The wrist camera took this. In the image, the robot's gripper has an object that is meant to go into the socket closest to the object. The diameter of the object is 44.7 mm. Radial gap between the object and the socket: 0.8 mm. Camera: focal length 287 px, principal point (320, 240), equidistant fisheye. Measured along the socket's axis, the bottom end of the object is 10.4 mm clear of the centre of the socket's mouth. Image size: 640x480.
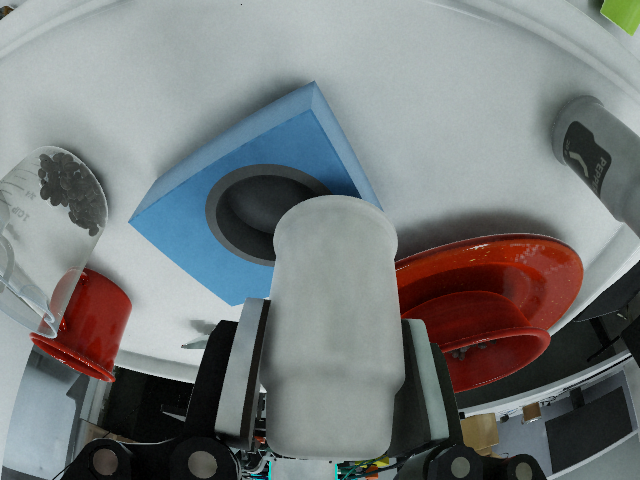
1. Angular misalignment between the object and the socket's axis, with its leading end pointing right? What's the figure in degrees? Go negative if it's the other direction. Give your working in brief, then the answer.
Leading end at (335, 244)
50 mm back along its center line: (331, 379)
If it were straight, that would be at (338, 382)
The difference has a component of 8.4 px left
At about 3.78 px/mm, that's 8.4 / 3.78 = 2.2 mm
Its rear end leans asin(2.2 / 50) = 3° that way, so its leading end points right
=> +3
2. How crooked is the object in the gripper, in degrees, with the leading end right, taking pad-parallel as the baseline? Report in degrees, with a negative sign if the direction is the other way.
+1
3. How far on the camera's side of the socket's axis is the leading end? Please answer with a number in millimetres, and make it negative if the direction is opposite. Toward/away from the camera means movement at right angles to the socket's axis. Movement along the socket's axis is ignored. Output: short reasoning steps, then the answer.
Leading end at (335, 244), socket at (272, 224)
Gap along the axis ≈ 10.4 mm
Pushed straight in, it lands at (334, 224)
Its miss has a component of 4.8 px closer to the camera
Scale that way ≈ 1.86 px/mm
Offset = 4.8 / 1.86 = 2.6 mm
=> +2.6
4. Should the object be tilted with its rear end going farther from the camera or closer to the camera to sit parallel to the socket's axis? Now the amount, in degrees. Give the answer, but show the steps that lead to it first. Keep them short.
Leading end at (335, 244)
50 mm back along its center line: (331, 379)
If it were straight, that would be at (338, 382)
The difference has a component of 2.5 px closer to the camera
At about 1.1 px/mm, that's 2.5 / 1.1 = 2.3 mm
Its rear end leans asin(2.3 / 50) = 3° that way, so its leading end points farther from the camera
=> 3° farther
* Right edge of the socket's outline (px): (330, 228)
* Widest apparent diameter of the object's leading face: 122 px
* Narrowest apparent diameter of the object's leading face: 88 px
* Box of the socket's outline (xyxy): [215, 174, 331, 261]
